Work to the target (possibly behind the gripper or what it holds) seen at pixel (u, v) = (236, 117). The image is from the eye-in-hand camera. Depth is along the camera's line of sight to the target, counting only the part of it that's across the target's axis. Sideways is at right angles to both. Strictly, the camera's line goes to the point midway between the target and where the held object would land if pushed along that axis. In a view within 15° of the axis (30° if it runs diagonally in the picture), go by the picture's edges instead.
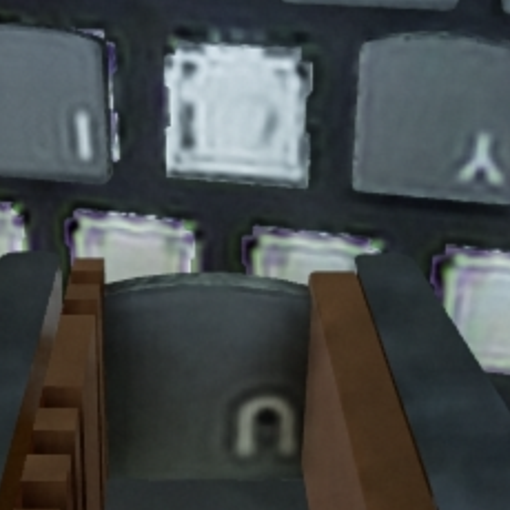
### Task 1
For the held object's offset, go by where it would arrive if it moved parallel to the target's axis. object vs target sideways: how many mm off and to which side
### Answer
8.2 mm, right
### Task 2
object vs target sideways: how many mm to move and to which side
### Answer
8.2 mm, left
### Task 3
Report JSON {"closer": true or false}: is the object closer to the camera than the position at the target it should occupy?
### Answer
{"closer": false}
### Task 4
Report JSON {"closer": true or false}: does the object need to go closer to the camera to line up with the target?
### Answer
{"closer": true}
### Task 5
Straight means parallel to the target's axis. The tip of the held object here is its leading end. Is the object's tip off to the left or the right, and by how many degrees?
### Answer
The left, 13°
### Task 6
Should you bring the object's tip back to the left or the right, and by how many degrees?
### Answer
The right, 13°
